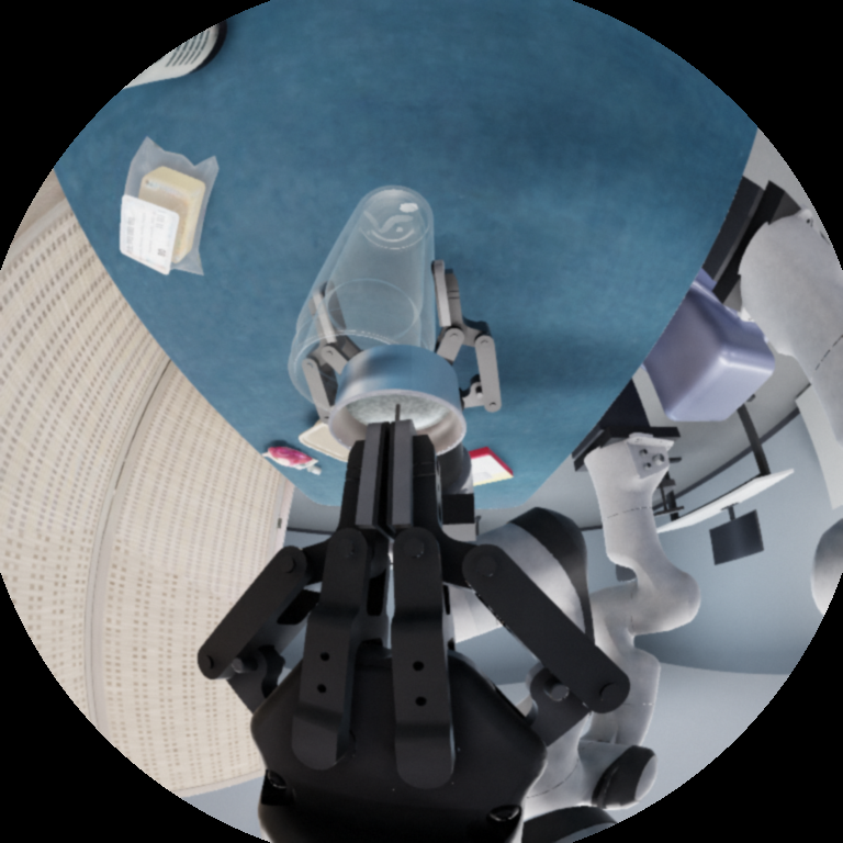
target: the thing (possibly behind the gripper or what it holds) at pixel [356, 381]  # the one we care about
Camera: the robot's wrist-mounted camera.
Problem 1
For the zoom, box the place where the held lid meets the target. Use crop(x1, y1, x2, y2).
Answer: crop(200, 140, 600, 540)
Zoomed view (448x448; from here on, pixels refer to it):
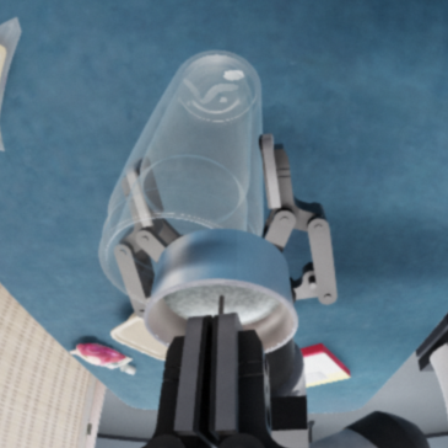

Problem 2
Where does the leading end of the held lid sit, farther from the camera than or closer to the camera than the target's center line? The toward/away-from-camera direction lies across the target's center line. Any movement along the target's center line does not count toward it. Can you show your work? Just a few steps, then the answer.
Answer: Leading end at [222, 275], target at [175, 270]
Gap along the axis ≈ 4.9 mm
Pushed straight in, it lands at [223, 264]
Its miss has a component of 11.6 px closer to the camera
Scale that way ≈ 1.64 px/mm
Offset = 11.6 / 1.64 = 7.1 mm
=> Closer

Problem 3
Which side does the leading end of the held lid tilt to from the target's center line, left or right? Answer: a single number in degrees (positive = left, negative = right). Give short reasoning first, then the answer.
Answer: Leading end at [222, 275]
10 mm back along its center line: [221, 298]
If it were straight, that would be at [220, 298]
The difference has a component of 0.8 px right
At about 2.89 px/mm, that's 0.8 / 2.89 = 0.3 mm
Its back end leans asin(0.3 / 10) = 2° that way, so its leading end points left
=> 2
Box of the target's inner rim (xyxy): [107, 220, 245, 307]
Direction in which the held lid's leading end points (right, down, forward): [-0.01, -0.86, 0.52]
